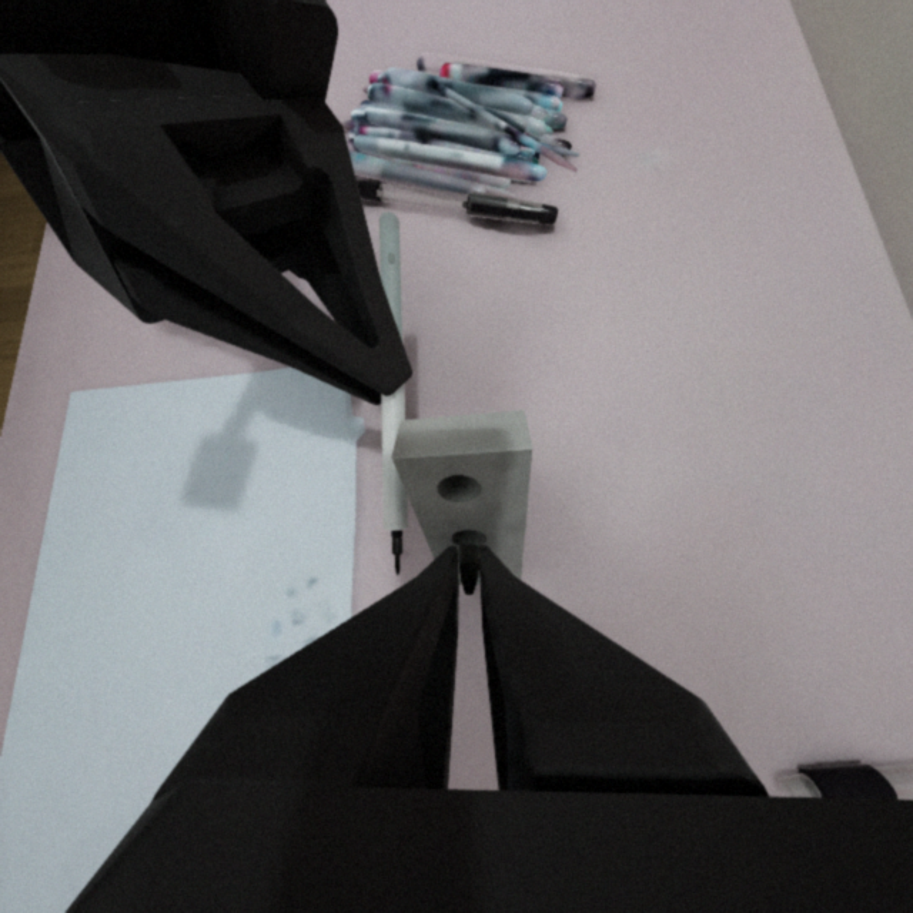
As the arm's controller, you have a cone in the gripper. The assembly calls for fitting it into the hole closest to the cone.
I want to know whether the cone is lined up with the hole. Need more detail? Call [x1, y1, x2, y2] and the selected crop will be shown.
[390, 480, 540, 630]
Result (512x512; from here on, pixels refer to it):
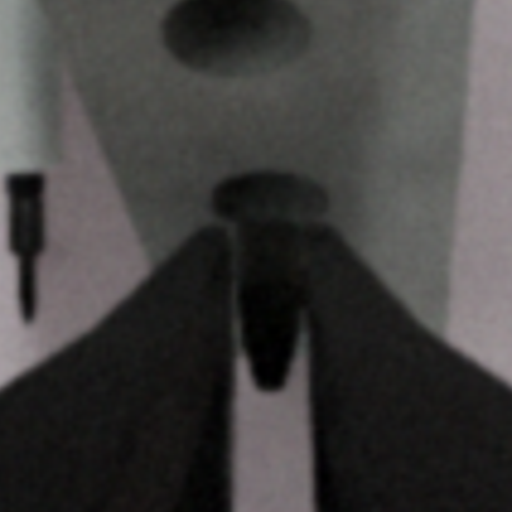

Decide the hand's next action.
Tilt the cone's tail end 5 degrees nearer to the camera, pivoting on its leading end. Shift the cone 5.2 mm nearer to the camera. Then slide it straight in.
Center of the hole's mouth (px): (269, 202)
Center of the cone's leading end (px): (269, 232)
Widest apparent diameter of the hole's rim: 121 px
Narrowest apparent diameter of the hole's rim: 58 px
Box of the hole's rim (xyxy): [209, 171, 330, 230]
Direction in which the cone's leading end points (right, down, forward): [0.02, -0.78, 0.63]
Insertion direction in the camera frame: [0.03, -0.72, 0.69]
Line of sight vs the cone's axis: 69 degrees

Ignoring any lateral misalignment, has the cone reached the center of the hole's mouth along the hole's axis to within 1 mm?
Yes
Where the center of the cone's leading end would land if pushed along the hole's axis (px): (269, 224)
